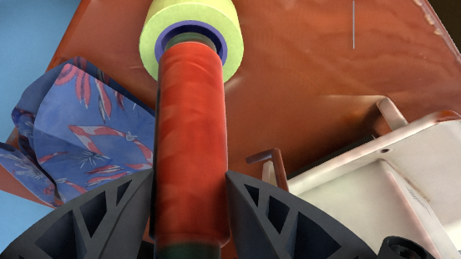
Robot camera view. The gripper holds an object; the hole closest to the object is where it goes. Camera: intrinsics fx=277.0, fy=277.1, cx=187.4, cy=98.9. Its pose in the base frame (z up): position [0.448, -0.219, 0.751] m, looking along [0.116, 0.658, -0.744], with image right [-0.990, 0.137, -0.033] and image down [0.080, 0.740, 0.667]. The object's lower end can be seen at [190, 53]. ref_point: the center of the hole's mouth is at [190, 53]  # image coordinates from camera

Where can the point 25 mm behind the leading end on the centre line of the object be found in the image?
[189, 83]

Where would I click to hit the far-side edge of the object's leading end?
[189, 72]

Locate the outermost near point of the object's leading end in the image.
[191, 32]

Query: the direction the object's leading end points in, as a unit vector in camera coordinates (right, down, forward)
[0.02, -0.76, 0.65]

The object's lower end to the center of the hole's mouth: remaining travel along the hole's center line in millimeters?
4 mm

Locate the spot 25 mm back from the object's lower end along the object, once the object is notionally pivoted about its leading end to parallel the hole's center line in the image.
[189, 79]

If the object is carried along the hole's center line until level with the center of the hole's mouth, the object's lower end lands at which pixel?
[190, 50]

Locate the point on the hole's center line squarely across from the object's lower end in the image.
[190, 57]

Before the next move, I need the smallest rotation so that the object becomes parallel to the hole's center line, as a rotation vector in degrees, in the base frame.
[7, 0, 0]

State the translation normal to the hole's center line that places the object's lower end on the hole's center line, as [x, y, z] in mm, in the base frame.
[0.1, 2.2, 0.0]

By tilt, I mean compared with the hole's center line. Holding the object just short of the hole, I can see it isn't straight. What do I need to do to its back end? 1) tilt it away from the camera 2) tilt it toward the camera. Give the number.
2

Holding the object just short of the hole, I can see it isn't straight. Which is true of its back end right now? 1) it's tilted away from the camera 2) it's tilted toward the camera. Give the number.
1

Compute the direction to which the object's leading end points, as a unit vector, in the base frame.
[-0.01, -0.13, -0.99]
